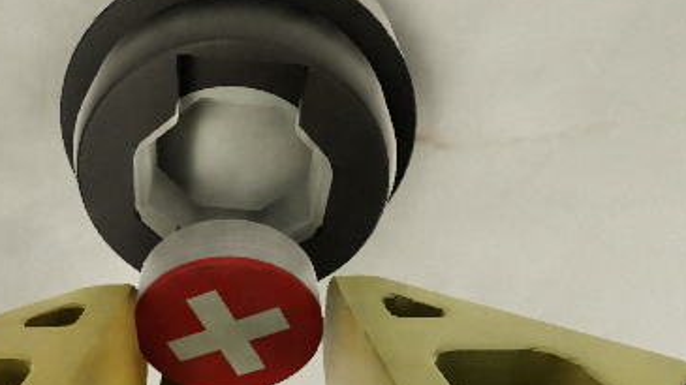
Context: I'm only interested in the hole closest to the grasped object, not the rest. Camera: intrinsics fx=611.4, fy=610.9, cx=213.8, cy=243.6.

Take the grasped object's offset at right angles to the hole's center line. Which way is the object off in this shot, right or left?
It's off to the right.

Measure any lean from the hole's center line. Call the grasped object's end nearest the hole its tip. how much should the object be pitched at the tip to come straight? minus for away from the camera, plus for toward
+2°

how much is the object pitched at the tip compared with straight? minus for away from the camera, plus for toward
-2°

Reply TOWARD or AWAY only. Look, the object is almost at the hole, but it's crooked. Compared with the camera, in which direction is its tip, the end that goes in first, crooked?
AWAY

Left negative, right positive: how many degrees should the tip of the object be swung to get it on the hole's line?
3°

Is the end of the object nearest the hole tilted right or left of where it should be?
left

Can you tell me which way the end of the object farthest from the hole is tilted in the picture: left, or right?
Right

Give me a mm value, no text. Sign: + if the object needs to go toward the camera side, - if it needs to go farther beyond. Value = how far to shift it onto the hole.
8.2
